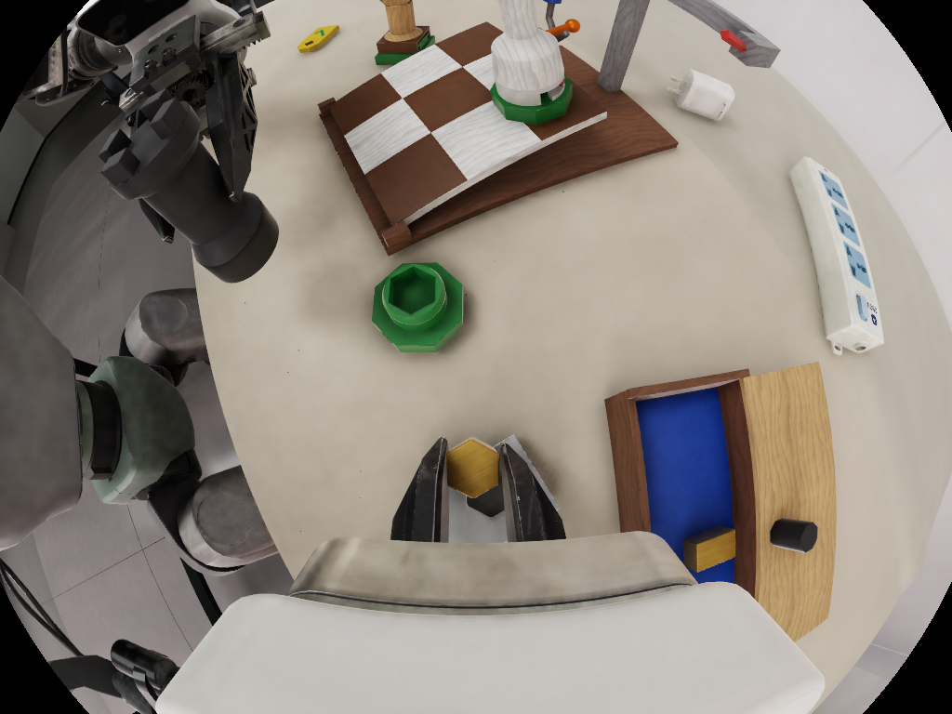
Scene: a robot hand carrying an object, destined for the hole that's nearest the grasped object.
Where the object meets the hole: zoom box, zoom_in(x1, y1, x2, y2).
zoom_in(380, 360, 590, 570)
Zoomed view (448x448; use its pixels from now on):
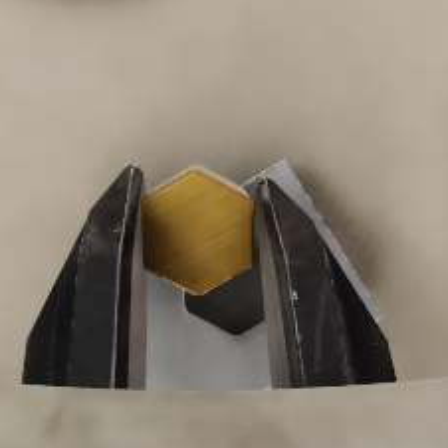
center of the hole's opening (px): [237, 286]
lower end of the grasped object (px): [197, 219]
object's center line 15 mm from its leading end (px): [196, 229]
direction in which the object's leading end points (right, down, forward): [0.00, 0.17, 0.99]
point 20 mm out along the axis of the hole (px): [242, 300]

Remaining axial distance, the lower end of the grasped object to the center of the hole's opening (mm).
Hard to tell when looking along the axis: about 1 to 18 mm. A side view would settle it.
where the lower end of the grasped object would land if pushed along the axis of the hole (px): [197, 219]

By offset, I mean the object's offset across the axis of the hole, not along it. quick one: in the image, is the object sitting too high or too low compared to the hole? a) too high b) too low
a

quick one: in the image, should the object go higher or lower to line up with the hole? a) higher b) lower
b

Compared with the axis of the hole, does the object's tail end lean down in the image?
yes

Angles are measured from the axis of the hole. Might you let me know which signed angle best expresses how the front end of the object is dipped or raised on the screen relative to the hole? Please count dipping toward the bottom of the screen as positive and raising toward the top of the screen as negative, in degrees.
-5°
